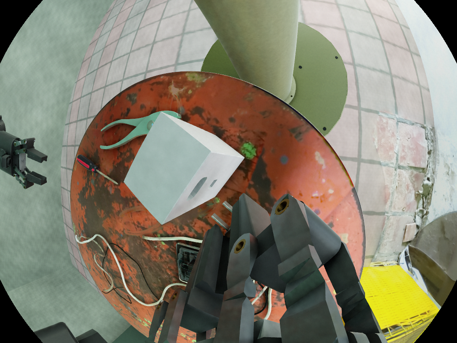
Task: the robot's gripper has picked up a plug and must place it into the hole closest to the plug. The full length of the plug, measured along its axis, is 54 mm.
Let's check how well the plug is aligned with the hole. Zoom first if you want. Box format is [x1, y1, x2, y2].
[160, 170, 260, 270]
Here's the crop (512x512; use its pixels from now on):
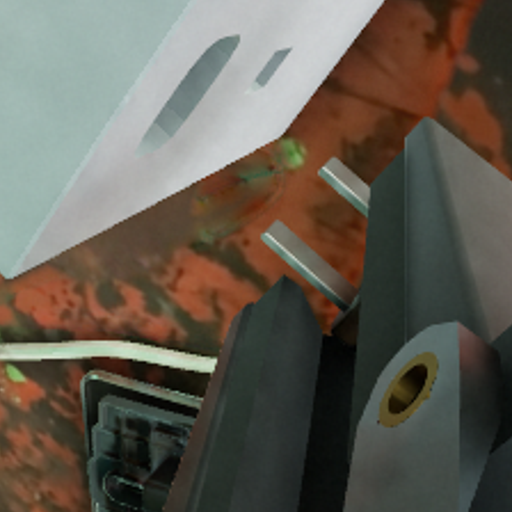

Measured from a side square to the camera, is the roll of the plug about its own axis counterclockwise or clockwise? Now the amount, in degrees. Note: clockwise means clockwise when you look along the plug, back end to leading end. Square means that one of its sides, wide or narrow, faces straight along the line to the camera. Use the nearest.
Counterclockwise, 23 deg

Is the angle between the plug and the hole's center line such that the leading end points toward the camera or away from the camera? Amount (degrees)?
Toward, 4 deg

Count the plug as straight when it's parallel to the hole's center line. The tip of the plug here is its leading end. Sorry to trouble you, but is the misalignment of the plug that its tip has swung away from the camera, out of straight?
No

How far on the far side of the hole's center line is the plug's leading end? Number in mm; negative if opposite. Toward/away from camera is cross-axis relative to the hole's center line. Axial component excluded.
0

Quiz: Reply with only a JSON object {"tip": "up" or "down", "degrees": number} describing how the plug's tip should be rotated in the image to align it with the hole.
{"tip": "down", "degrees": 2}

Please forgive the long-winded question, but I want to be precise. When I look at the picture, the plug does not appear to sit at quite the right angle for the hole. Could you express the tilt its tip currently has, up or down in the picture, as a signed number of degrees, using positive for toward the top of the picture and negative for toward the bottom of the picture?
+2°

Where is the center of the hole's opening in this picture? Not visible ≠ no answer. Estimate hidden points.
x=187, y=96

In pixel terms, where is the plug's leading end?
x=296, y=196

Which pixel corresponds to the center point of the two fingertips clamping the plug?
x=385, y=280

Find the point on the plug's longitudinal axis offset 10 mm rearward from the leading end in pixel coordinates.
x=349, y=243

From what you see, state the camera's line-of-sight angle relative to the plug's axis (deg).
89 deg

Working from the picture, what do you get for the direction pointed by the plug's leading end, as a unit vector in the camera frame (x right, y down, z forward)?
[-0.75, -0.65, 0.12]

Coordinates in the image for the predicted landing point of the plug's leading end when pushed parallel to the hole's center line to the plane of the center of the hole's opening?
x=185, y=100
